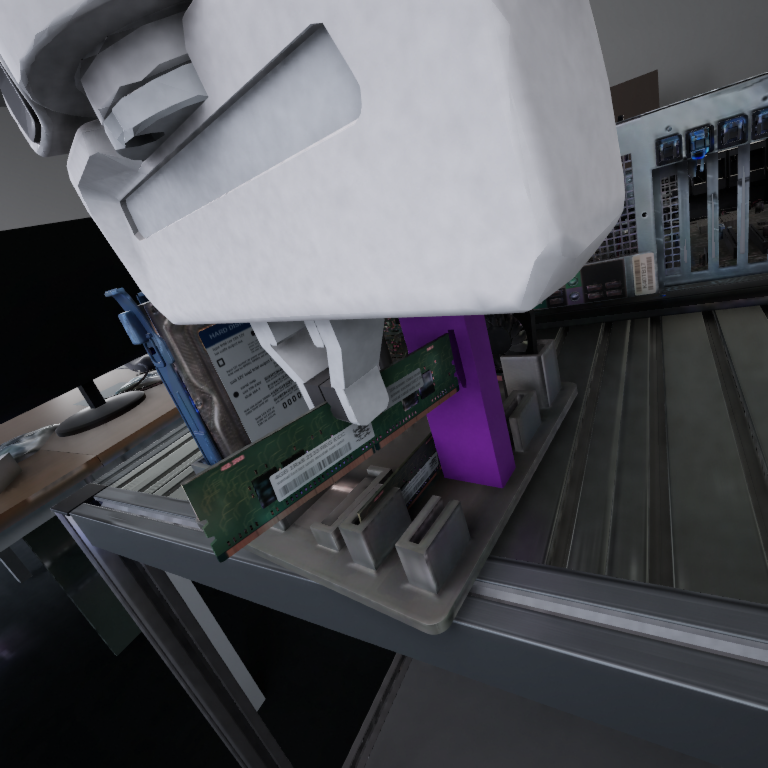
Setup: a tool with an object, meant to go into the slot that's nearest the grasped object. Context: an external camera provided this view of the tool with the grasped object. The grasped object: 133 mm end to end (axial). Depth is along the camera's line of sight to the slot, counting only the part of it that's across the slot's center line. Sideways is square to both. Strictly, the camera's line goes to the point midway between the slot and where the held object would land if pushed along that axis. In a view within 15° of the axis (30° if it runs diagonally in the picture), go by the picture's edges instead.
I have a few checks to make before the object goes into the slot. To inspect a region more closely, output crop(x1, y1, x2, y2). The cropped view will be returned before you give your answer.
crop(230, 290, 500, 560)
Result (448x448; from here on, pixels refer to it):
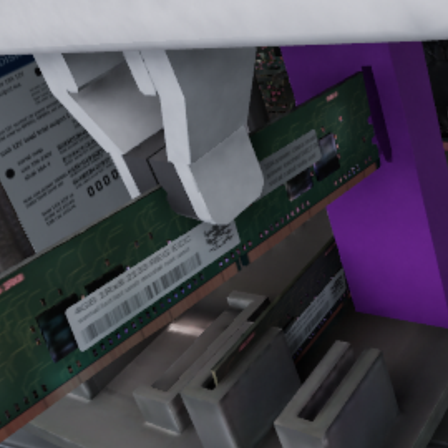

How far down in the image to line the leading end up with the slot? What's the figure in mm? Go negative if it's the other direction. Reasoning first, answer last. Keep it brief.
Leading end at (370,119), slot at (377,115)
Gap along the axis ≈ 4.1 mm
Pushed straight in, it lands at (376,114)
Its miss has a component of 1.3 px up in the image
Scale that way ≈ 3.29 px/mm
Offset = 1.3 / 3.29 = 0.4 mm
Answer: 0.4

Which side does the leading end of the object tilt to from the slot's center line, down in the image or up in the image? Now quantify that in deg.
down, 7°

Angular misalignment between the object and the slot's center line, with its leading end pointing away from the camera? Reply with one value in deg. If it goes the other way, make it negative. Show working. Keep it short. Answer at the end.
If it were straight, the object would be seen about 39° from end-on
It's seen about 44° from end-on
Its back end leans 44 - 39 = 5° away from the camera, so its leading end points towards the camera
Answer: -5
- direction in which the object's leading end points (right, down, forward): [0.68, -0.41, 0.60]
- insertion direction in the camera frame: [0.57, -0.47, 0.68]
